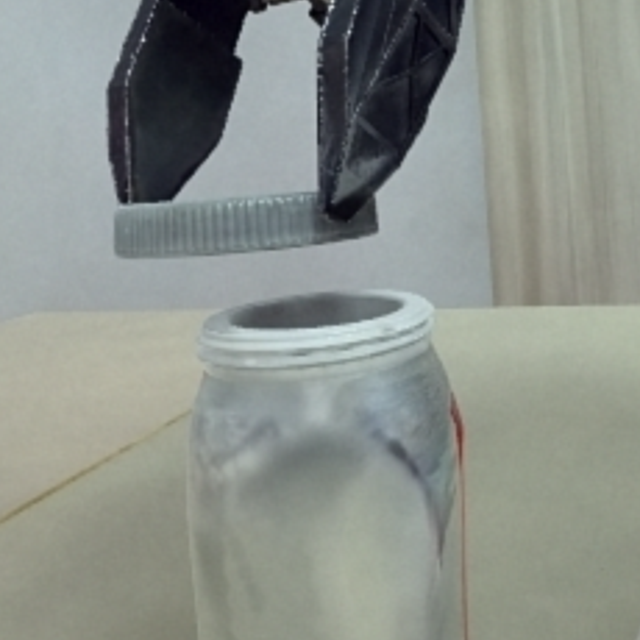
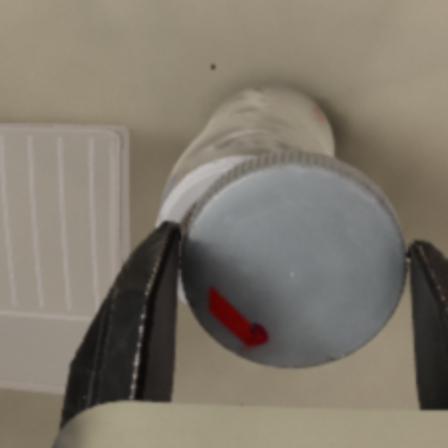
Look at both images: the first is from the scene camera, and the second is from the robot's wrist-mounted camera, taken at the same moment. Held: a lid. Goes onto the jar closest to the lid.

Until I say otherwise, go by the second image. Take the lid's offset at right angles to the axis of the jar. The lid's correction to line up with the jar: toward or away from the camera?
Away
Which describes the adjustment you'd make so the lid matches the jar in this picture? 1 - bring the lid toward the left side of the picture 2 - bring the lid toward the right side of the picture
1
